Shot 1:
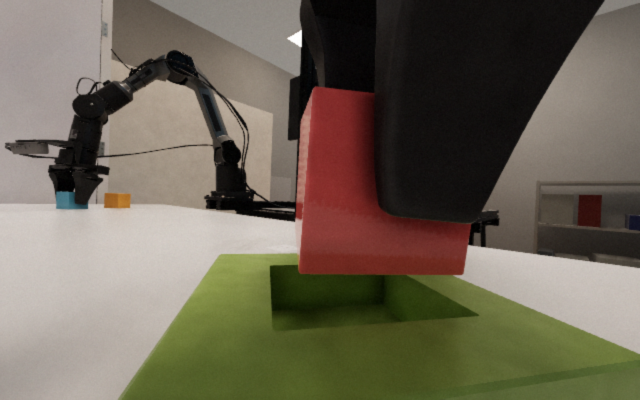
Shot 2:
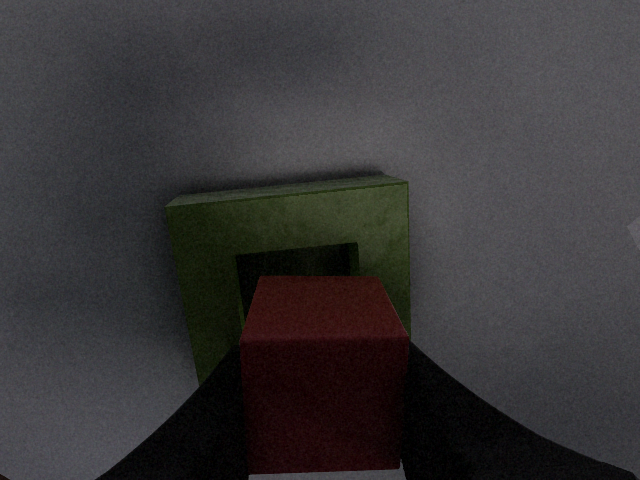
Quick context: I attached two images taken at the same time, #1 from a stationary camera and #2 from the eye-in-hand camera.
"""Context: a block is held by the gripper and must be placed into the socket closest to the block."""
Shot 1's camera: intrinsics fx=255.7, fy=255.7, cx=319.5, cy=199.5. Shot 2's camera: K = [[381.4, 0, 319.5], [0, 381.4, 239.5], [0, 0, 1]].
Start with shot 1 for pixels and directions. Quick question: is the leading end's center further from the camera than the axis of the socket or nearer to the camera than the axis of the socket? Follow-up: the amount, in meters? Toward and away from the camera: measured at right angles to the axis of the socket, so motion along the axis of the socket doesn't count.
Further, 0.0062 m
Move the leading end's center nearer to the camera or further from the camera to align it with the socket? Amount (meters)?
Nearer, 0.0062 m
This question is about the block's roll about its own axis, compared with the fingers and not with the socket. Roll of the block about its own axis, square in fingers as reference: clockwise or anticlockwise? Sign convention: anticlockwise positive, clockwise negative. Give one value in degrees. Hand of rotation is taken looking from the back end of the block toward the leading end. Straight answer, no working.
-3
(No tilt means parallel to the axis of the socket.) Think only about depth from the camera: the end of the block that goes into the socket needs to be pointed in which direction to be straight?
Toward the camera
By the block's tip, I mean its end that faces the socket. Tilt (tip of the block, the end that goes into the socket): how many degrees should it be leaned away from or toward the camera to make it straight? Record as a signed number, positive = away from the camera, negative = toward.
-7°
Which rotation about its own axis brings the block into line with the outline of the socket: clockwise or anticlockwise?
Anticlockwise
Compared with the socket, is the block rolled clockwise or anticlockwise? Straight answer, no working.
Clockwise
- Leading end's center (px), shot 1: (360, 248)
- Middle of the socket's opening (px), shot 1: (349, 284)
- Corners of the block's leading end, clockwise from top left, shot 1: (292, 229), (394, 232), (464, 276), (299, 275)
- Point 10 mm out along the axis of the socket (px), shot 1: (350, 250)
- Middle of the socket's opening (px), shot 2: (301, 306)
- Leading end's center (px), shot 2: (319, 328)
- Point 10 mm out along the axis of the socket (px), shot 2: (304, 318)
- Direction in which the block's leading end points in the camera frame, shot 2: [-0.04, -0.27, 0.96]
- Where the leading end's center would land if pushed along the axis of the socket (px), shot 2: (315, 316)
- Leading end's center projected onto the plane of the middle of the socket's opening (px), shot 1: (359, 279)
